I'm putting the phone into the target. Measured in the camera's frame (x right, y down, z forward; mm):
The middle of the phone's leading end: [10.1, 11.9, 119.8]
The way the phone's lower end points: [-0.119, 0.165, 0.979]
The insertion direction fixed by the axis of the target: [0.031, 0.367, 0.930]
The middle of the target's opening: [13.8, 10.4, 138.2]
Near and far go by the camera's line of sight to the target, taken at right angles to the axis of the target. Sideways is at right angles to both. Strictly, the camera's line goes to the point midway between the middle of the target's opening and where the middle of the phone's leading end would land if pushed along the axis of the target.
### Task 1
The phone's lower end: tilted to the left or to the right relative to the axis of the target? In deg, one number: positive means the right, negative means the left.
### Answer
-11

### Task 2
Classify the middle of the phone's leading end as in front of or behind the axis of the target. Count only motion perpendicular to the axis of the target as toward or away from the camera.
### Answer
In front

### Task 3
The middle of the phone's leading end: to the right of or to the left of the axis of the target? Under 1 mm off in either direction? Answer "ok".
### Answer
Left

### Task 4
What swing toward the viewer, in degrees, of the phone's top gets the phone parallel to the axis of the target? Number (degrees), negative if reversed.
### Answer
-10
